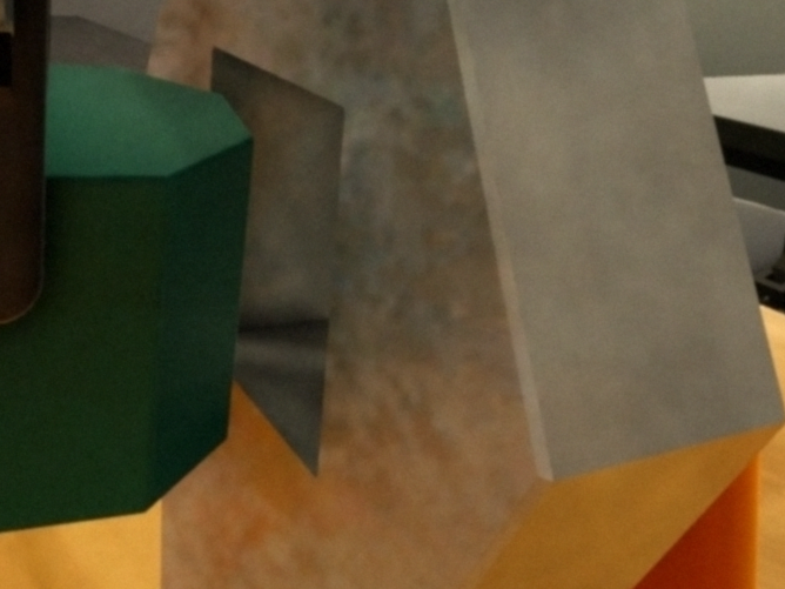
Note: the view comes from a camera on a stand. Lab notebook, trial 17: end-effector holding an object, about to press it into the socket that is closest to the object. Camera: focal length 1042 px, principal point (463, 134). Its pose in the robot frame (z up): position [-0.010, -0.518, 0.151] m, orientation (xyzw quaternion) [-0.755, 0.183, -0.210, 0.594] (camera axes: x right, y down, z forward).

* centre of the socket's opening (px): (259, 241)
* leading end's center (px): (226, 266)
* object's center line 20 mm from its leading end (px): (46, 276)
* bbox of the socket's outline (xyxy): [198, 45, 345, 480]
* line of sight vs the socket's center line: 69°
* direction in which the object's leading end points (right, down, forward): [0.90, 0.00, 0.44]
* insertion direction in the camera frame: [0.84, -0.03, 0.53]
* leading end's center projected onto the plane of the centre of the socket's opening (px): (257, 263)

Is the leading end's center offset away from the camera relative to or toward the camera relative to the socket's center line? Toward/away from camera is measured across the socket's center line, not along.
away

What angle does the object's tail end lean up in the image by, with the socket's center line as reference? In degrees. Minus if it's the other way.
2

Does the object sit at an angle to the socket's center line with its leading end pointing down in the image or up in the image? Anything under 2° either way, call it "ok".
down

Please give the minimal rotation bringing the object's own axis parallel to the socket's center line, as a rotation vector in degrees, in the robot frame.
[0, 0, 7]

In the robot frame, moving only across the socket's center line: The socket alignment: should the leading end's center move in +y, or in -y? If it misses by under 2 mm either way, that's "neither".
neither

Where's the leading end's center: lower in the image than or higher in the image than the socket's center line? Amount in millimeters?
lower, 3 mm

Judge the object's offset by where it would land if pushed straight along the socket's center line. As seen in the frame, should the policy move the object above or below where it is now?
Above

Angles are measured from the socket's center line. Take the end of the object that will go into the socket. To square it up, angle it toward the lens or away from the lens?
Away from the lens

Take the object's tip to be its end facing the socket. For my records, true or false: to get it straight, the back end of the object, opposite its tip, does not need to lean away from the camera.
True

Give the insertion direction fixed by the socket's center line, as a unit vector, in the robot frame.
[1.00, 0.00, 0.00]

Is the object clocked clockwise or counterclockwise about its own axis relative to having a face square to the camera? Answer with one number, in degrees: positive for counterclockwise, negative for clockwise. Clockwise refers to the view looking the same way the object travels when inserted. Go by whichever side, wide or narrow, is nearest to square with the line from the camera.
-27

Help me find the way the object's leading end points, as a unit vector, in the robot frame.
[0.99, -0.12, 0.00]

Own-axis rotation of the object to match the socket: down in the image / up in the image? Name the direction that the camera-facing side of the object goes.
up
